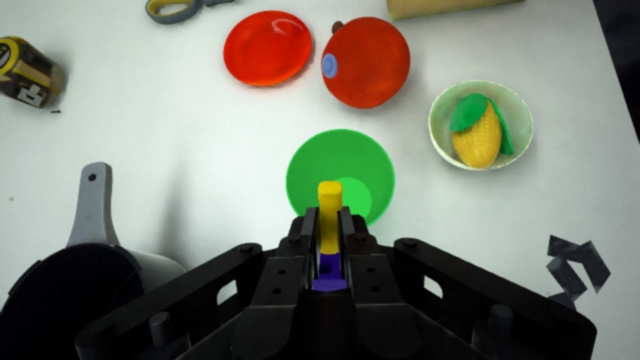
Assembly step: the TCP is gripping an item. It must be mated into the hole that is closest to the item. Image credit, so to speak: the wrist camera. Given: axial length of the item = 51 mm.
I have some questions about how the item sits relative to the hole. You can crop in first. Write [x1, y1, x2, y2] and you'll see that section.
[290, 180, 400, 290]
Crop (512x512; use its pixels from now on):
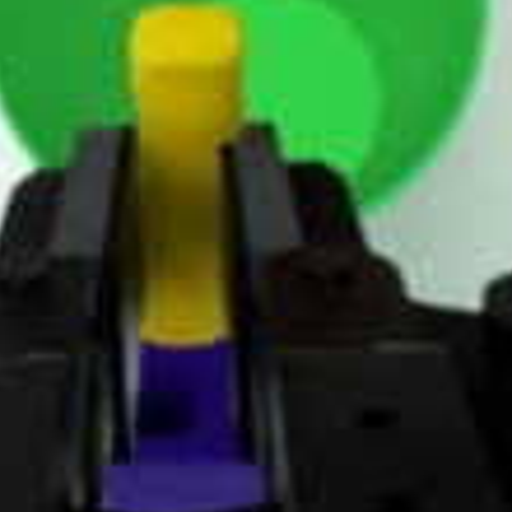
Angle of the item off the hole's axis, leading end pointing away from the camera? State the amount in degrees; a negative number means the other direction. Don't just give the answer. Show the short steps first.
Leading end at (182, 320)
50 mm back along its center line: (185, 40)
If it were straight, that would be at (189, 46)
The difference has a component of 6.9 px farther from the camera
At about 6.5 px/mm, that's 6.9 / 6.5 = 1.1 mm
Its tail end leans asin(1.1 / 50) = 1° that way, so its leading end points closer to the camera
Final answer: -1
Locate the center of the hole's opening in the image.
(151, 403)
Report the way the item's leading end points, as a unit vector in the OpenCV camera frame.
[0.01, 0.75, 0.66]
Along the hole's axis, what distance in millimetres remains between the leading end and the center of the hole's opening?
23.5 mm
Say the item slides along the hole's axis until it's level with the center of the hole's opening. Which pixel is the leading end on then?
(179, 415)
